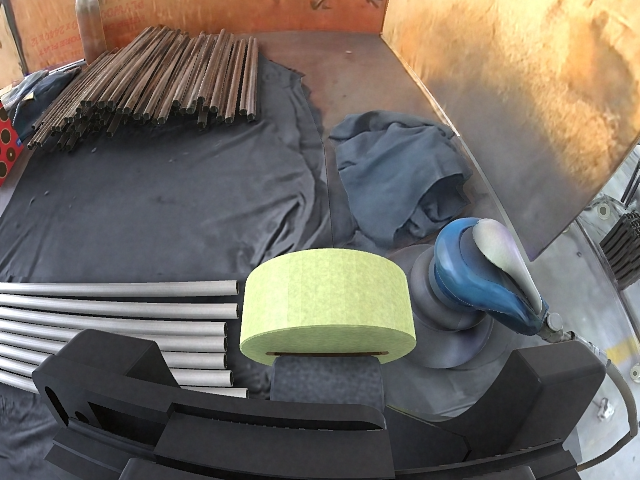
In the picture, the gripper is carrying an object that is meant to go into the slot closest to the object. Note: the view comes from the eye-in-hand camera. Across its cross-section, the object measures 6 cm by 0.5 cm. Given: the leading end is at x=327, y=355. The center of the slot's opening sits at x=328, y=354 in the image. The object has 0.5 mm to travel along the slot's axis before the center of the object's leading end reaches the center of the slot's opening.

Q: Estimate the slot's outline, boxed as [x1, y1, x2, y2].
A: [272, 351, 384, 355]

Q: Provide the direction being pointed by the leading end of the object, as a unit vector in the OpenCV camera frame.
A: [0.00, -0.74, 0.67]

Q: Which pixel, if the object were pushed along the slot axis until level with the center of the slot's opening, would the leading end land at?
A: x=327, y=354

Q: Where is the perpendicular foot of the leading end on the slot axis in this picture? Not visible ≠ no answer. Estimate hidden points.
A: x=328, y=355

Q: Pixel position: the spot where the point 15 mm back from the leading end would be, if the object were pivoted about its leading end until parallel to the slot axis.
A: x=327, y=381

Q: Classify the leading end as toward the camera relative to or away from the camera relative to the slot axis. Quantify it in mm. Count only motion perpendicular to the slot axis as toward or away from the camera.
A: Unclear from this view: probably between 7 mm toward and 4 mm away. A closer look or another angle would help.

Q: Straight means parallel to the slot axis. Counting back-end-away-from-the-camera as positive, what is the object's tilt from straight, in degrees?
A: -7 degrees

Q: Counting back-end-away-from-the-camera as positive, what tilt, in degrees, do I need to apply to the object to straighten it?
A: 7 degrees

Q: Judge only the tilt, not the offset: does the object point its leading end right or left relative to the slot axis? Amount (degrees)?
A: 1 deg right

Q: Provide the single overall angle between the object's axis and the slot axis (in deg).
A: 7
